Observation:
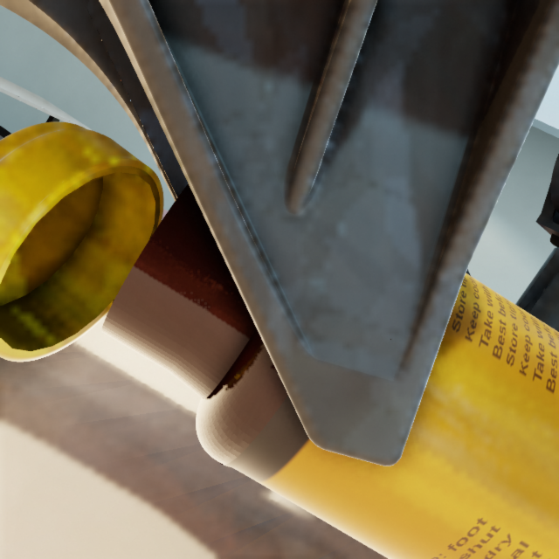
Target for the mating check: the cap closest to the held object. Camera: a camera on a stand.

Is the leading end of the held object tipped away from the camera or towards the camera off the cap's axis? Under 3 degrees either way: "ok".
Towards

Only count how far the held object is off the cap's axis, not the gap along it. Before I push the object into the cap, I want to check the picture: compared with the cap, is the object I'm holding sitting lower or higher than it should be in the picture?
higher

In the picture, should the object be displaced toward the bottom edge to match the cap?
Yes
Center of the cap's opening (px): [83, 264]
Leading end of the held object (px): [155, 248]
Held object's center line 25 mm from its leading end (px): [281, 325]
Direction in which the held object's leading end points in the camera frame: [-0.85, -0.53, -0.09]
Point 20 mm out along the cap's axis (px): [171, 331]
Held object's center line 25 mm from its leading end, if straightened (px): [273, 332]
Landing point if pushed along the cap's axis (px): [118, 221]
